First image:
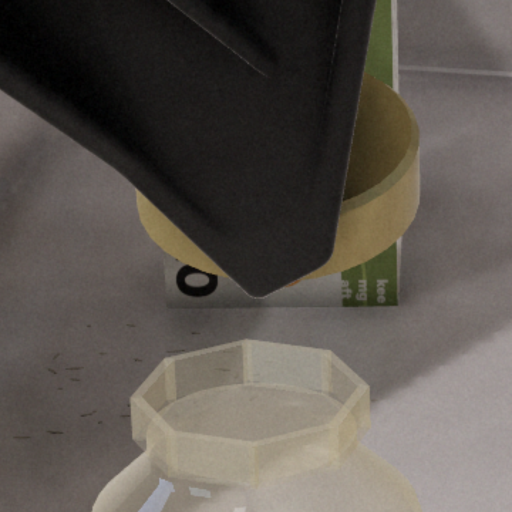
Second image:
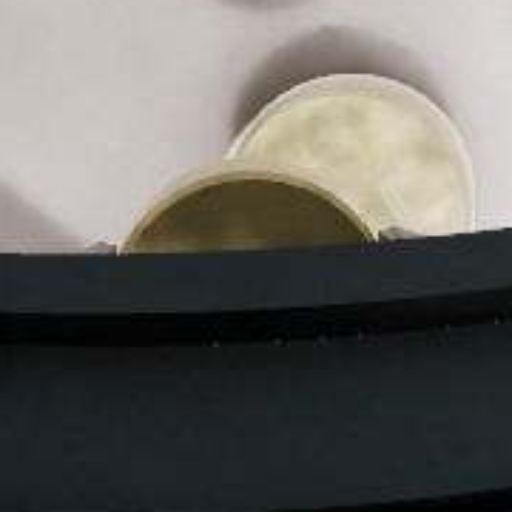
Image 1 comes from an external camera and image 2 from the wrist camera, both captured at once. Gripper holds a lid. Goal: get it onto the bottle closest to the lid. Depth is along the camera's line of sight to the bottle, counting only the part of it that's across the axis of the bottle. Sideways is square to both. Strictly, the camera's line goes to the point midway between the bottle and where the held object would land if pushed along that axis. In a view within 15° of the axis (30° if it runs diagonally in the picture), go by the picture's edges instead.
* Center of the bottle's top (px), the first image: [250, 391]
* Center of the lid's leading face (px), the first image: [278, 195]
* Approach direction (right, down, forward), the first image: [0.05, 0.86, 0.50]
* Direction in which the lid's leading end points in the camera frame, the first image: [0.05, 0.74, 0.67]
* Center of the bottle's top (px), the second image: [324, 256]
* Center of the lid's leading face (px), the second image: [248, 281]
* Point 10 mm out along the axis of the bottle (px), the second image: [316, 275]
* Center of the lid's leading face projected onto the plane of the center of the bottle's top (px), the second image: [276, 233]
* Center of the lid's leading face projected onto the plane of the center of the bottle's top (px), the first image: [284, 366]
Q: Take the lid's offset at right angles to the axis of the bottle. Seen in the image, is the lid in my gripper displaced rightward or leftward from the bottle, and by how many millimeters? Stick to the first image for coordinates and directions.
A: Rightward, 4.7 mm
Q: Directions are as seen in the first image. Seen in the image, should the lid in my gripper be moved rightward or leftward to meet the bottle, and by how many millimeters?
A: Leftward, 4.7 mm
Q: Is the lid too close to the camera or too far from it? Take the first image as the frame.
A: Too far
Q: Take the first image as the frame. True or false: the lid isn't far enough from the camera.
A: False
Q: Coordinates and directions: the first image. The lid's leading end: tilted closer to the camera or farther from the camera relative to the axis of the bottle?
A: Farther
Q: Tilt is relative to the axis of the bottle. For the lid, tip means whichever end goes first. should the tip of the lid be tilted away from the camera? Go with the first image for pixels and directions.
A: no
